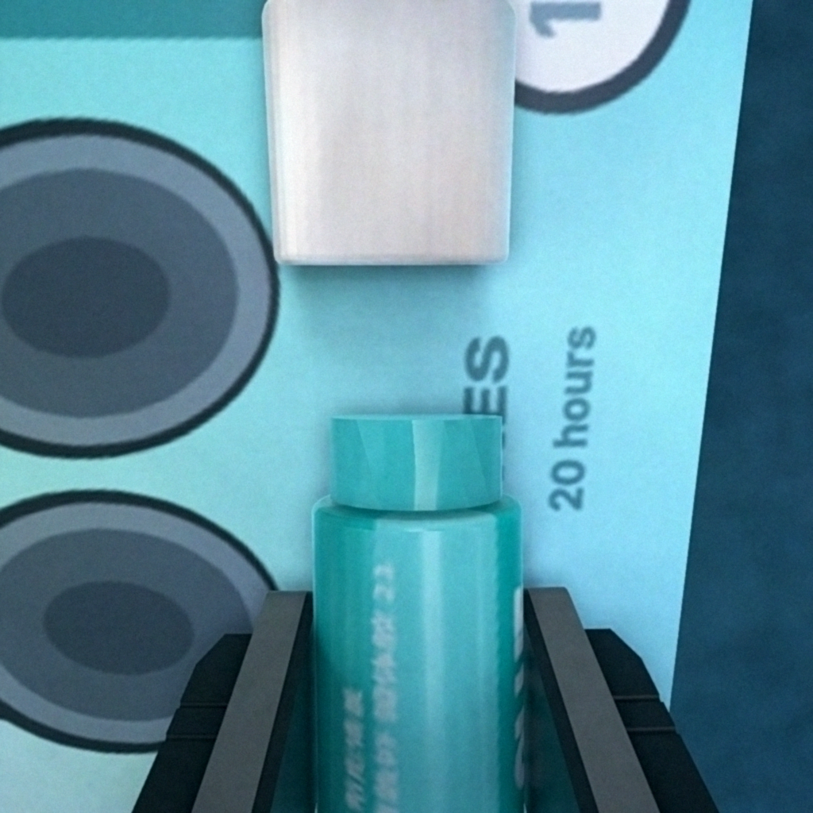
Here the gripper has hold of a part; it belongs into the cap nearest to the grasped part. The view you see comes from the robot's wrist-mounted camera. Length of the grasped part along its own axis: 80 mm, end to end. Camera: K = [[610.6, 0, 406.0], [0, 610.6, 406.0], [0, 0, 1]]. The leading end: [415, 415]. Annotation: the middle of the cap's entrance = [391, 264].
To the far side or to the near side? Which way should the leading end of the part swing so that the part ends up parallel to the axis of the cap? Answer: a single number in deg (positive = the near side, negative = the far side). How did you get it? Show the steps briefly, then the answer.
Leading end at [415, 415]
30 mm back along its center line: [418, 658]
If it were straight, that would be at [415, 633]
The difference has a component of 29.5 px to the near side
At about 4.78 px/mm, that's 29.5 / 4.78 = 6.2 mm
Its tail end leans asin(6.2 / 30) = 12° that way, so its leading end points to the far side
Answer: 12
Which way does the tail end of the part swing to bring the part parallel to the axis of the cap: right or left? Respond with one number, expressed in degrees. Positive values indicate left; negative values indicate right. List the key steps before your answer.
Leading end at [415, 415]
30 mm back along its center line: [418, 658]
If it were straight, that would be at [415, 633]
The difference has a component of 2.0 px right
At about 7.79 px/mm, that's 2.0 / 7.79 = 0.3 mm
Its tail end leans asin(0.3 / 30) = 1° that way, so its leading end points left
Answer: 1
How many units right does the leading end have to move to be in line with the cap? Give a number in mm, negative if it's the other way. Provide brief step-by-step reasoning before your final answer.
Leading end at [415, 415], cap at [391, 264]
Gap along the axis ≈ 18.0 mm
Pushed straight in, it lands at [415, 264]
Its miss has a component of 24.1 px right
Scale that way ≈ 8.79 px/mm
Offset = 24.1 / 8.79 = 2.7 mm
Answer: -2.7
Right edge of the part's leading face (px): [501, 414]
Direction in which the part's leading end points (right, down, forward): [-0.01, -1.00, -0.03]
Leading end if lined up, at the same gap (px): [392, 419]
